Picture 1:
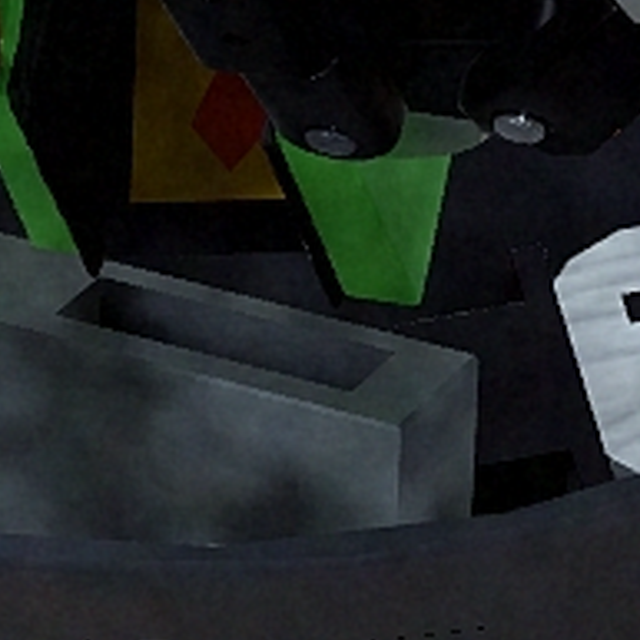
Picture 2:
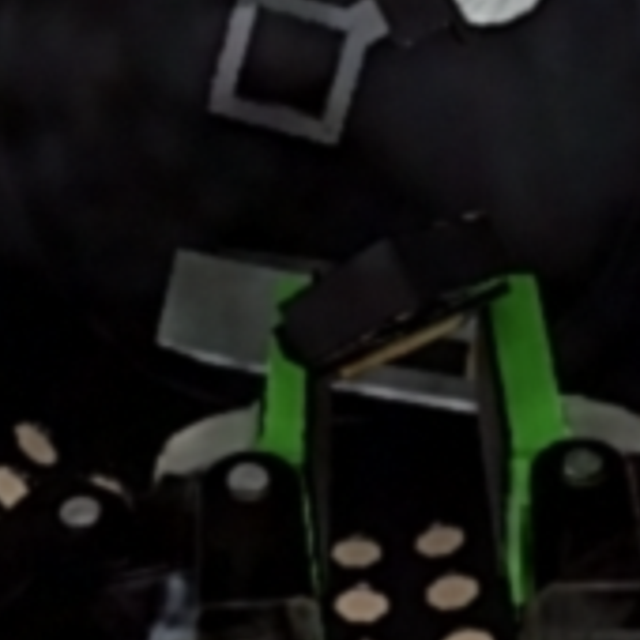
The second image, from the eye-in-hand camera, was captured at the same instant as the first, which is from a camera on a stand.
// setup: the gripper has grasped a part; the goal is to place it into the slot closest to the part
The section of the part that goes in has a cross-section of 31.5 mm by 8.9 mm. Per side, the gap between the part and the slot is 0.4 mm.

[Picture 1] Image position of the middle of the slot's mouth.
(224, 333)
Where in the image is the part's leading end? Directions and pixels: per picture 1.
(220, 238)
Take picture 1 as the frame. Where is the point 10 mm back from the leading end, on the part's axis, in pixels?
(224, 144)
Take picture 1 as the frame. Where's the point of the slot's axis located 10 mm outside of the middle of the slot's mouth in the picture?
(226, 240)
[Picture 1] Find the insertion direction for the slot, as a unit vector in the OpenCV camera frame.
[-0.02, 0.87, 0.49]
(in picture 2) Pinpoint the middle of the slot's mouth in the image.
(390, 338)
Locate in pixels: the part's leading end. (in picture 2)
(387, 334)
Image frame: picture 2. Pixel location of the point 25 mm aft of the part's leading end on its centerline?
(391, 316)
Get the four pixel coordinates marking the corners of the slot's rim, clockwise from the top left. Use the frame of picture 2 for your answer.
(303, 294), (486, 326), (478, 380), (292, 347)
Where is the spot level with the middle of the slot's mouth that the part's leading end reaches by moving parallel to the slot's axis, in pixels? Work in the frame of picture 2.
(387, 339)
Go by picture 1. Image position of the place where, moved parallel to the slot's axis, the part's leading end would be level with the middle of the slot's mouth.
(218, 333)
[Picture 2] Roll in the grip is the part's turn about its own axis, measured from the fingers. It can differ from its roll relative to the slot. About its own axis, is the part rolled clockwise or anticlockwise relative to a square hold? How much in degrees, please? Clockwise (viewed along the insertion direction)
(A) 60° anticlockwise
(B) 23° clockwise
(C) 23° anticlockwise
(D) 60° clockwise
C
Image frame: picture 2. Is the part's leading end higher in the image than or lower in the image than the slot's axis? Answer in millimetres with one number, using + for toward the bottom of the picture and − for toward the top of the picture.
0.2
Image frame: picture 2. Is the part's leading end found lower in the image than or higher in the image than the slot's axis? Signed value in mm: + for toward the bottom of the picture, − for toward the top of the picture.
0.2
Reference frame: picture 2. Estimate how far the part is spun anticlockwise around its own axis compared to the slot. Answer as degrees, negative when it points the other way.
35
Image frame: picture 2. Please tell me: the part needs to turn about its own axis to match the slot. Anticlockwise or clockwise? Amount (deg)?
35° clockwise
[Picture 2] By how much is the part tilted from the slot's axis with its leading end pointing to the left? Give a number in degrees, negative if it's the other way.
1
